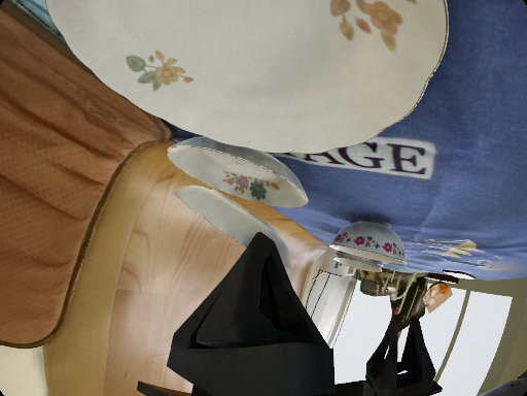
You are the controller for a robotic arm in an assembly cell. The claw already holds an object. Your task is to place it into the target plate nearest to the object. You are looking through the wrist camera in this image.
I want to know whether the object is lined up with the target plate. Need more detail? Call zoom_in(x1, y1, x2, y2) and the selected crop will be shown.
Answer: zoom_in(140, 80, 390, 330)
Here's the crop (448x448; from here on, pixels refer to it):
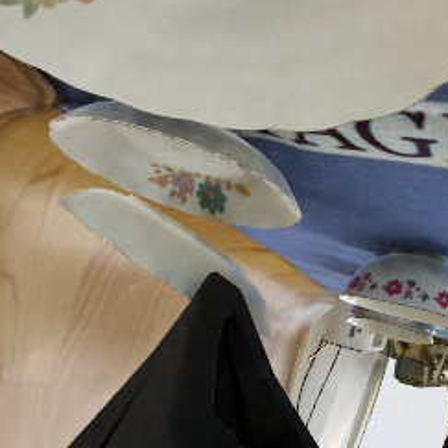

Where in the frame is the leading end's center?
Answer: [187, 234]

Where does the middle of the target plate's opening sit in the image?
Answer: [170, 182]

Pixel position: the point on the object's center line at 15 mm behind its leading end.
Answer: [169, 262]

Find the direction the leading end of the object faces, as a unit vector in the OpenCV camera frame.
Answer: [0.54, -0.82, 0.15]

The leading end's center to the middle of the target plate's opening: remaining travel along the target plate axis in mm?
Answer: 17.2 mm

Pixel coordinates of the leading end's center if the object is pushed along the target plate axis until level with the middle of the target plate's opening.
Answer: [199, 198]

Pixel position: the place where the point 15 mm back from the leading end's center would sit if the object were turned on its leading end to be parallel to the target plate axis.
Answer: [177, 265]

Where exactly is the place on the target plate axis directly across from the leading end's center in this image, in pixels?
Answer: [157, 219]

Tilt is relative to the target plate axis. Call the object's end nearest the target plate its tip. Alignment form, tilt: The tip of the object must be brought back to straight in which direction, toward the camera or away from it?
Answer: The tip must be brought back 4° away from the camera.

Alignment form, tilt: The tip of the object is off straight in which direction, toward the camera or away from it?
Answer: The tip is off straight by 4° toward the camera.

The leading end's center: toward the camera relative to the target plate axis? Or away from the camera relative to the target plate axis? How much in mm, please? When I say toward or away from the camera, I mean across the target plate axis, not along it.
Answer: Unclear from this view: probably between 5.0 mm away and 20.0 mm away. A closer look or another angle would help.

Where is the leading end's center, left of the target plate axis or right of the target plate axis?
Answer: right

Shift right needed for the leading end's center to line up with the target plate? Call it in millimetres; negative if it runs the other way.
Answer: -14.7

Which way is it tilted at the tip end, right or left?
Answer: right
